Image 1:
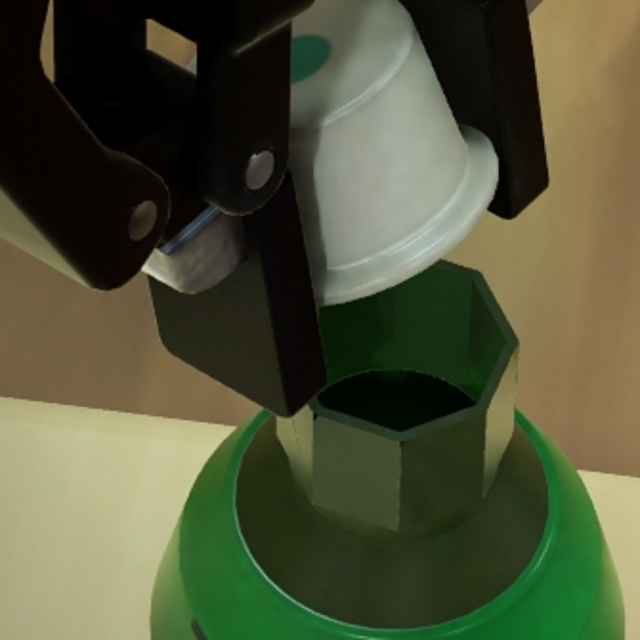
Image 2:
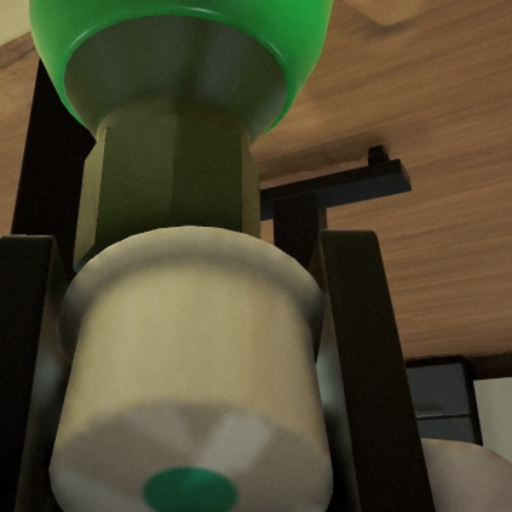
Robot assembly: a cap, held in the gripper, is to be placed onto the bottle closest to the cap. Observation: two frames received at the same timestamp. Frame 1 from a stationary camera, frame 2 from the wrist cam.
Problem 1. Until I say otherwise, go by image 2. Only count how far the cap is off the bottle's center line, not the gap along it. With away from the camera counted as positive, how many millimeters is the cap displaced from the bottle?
-10.4 mm
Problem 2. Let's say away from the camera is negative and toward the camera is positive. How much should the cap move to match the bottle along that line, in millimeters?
-10.4 mm
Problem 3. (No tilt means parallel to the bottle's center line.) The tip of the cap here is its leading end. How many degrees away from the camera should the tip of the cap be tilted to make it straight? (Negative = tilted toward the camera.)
-27°
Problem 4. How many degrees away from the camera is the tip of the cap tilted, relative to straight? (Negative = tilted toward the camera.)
27°
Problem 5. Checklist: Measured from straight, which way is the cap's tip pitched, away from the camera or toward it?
The tip is pitched 27° away from the camera.
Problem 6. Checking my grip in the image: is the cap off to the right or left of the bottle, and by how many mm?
Right, 4.3 mm
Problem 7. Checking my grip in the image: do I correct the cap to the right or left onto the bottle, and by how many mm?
Left, 4.3 mm
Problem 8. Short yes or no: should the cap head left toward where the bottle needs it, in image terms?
Yes
